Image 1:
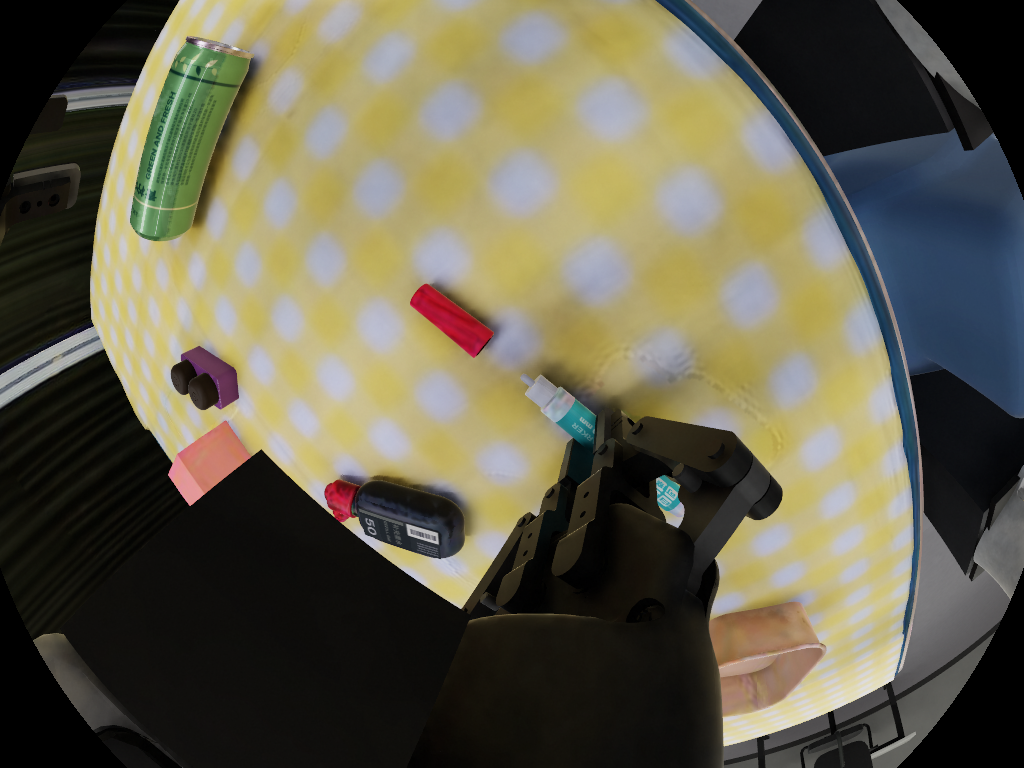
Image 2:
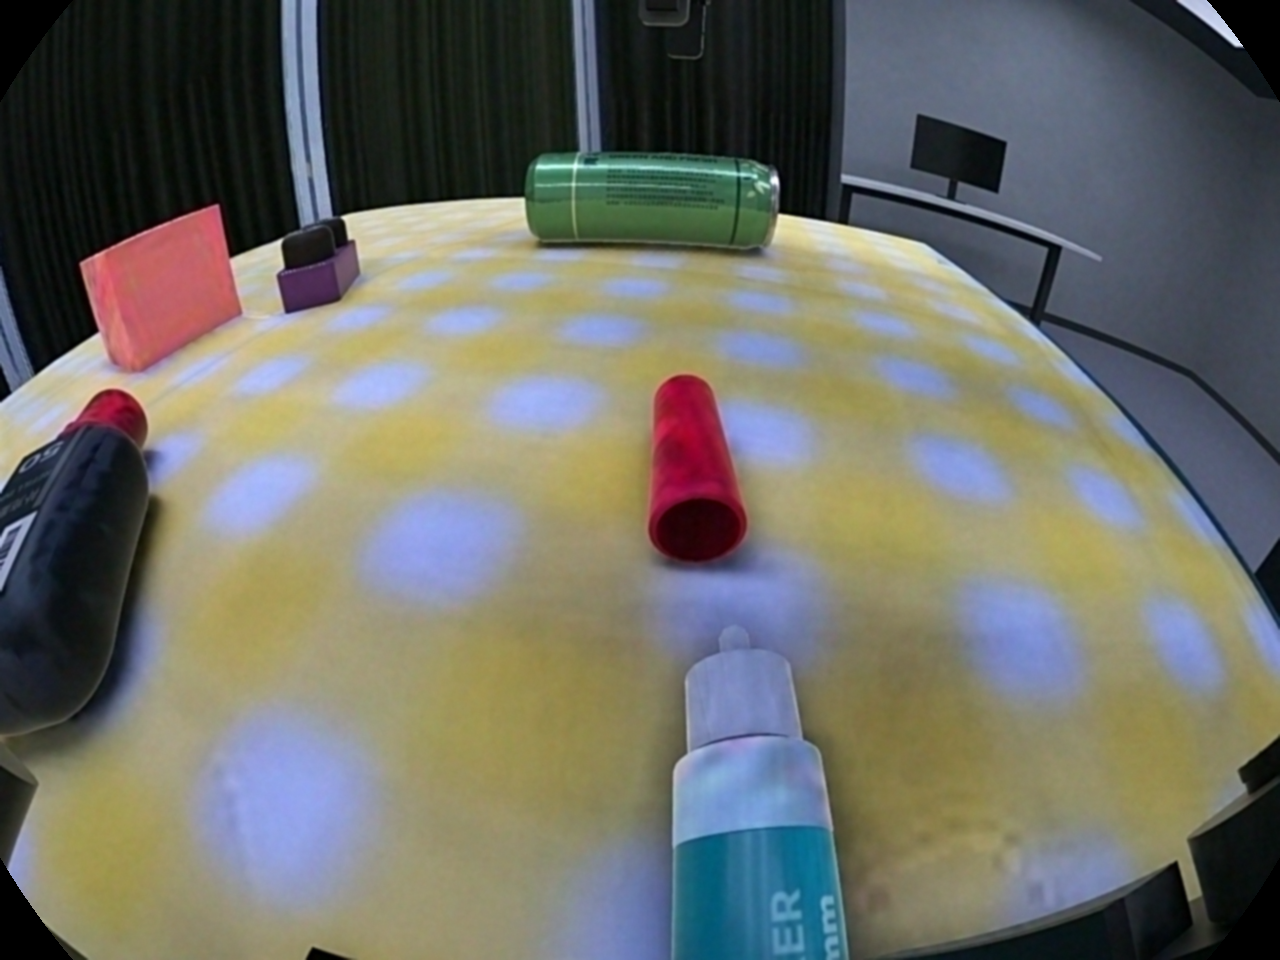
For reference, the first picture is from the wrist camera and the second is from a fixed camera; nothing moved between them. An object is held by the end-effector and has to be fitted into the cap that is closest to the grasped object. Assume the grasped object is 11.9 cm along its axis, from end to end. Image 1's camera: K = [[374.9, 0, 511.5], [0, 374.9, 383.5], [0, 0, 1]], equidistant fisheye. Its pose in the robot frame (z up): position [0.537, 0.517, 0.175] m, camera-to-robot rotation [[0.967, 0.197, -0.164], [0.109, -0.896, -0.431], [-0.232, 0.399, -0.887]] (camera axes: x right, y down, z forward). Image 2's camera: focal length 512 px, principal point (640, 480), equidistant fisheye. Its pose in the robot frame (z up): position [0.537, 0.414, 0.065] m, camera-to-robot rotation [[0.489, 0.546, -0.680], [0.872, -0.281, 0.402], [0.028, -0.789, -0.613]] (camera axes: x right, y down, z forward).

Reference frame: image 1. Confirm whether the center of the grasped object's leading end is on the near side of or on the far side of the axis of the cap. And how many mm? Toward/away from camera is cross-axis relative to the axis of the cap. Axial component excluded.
5.3 mm to the near side
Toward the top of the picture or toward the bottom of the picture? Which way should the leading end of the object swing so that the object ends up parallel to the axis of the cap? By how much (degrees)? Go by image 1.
1° down
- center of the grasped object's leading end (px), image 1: (521, 375)
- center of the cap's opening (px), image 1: (484, 345)
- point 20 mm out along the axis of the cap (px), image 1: (516, 370)
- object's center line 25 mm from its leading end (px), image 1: (560, 407)
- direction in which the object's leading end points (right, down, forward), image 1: [-0.78, -0.62, -0.08]
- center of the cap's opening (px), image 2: (698, 530)
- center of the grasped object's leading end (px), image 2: (732, 627)
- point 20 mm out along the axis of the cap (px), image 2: (708, 631)
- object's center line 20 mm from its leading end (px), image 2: (749, 778)
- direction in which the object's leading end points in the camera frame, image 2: [0.02, -0.61, 0.79]
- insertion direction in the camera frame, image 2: [0.01, -0.61, 0.79]
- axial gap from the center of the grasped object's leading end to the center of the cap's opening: 22.9 mm
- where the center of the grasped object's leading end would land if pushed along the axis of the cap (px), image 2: (715, 508)
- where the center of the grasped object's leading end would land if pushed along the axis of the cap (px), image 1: (483, 345)
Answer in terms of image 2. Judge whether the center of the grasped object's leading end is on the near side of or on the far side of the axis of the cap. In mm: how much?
4.3 mm to the near side
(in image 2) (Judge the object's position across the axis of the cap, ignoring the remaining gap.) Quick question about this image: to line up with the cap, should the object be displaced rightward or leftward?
It should be displaced leftward.
